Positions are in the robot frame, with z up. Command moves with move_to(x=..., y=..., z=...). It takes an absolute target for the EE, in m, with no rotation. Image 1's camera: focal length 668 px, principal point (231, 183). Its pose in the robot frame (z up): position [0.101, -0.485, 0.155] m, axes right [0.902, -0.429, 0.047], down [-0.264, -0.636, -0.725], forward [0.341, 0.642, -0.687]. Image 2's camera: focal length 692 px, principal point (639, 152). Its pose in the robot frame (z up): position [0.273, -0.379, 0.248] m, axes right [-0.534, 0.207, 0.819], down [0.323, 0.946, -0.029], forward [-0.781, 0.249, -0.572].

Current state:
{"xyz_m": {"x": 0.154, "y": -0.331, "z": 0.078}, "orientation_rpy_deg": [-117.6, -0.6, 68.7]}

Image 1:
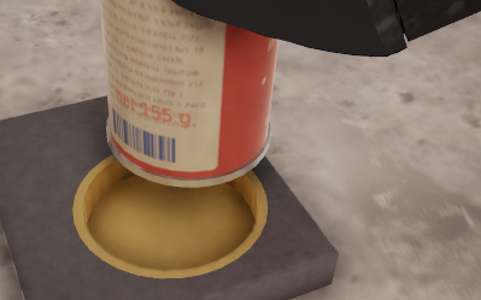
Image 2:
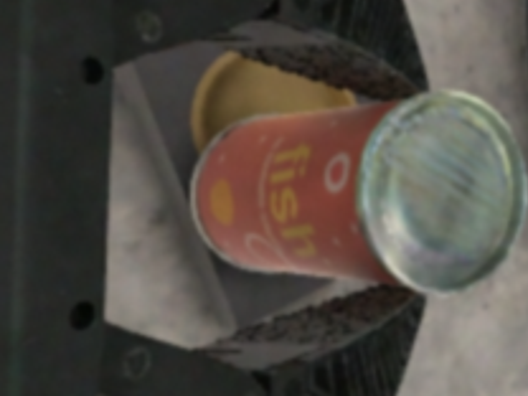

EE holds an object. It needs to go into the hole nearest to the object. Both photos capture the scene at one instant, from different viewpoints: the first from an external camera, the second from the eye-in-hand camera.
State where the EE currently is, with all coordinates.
{"x": 0.154, "y": -0.331, "z": 0.078}
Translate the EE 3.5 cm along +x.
move_to(x=0.189, y=-0.331, z=0.078)
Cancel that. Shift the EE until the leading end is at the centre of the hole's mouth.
move_to(x=0.140, y=-0.351, z=0.070)
